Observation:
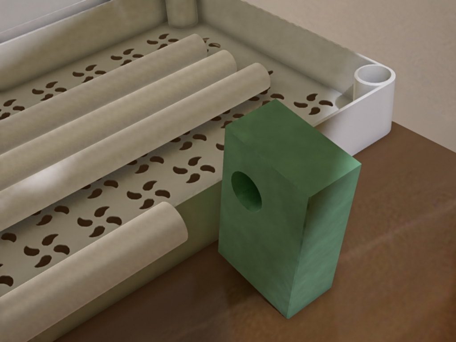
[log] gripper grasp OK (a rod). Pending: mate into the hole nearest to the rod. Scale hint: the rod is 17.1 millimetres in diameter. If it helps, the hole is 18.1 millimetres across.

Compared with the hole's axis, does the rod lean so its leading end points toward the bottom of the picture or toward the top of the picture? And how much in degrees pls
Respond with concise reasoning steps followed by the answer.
Leading end at (173, 221)
50 mm back along its center line: (58, 292)
If it were straight, that would be at (57, 290)
The difference has a component of 1.4 px toward the bottom of the picture
At about 2.91 px/mm, that's 1.4 / 2.91 = 0.5 mm
Its back end leans asin(0.5 / 50) = 1° that way, so its leading end points toward the top of the picture
Answer: 1 degree up

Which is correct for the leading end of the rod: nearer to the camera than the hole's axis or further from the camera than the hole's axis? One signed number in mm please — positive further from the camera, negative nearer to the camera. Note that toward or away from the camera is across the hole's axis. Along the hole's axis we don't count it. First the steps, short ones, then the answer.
Leading end at (173, 221), hole at (246, 192)
Gap along the axis ≈ 31.6 mm
Pushed straight in, it lands at (237, 183)
Its miss has a component of 3.5 px further from the camera
Scale that way ≈ 1.22 px/mm
Offset = 3.5 / 1.22 = 2.9 mm
Answer: 2.9

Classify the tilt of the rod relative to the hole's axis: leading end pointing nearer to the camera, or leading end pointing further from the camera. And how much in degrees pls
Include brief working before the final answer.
If it were straight, the rod would be seen about 67° from end-on
It's seen about 68° from end-on
Its back end leans 68 - 67 = 1° further from the camera, so its leading end points nearer to the camera
Answer: 1 degree nearer
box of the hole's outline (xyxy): [231, 171, 262, 212]
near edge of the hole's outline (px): (256, 186)
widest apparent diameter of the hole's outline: 47 px
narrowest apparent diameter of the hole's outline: 22 px
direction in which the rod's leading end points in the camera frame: [0.76, -0.45, 0.47]
